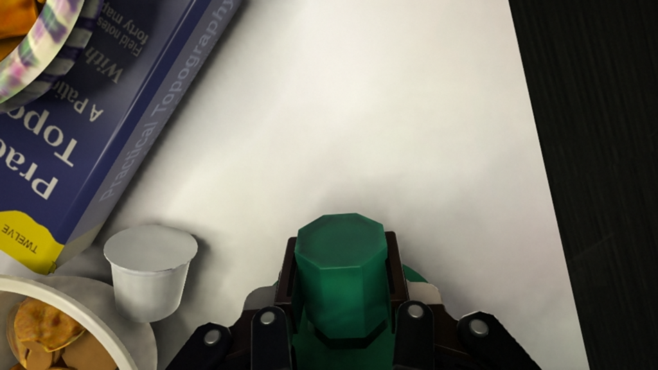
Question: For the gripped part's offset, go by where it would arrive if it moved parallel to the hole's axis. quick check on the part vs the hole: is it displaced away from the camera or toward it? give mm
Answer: toward the camera, 3.0 mm

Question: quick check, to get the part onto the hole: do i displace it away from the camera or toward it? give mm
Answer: away from the camera, 3.0 mm

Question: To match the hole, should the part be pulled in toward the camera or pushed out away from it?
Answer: Pushed out
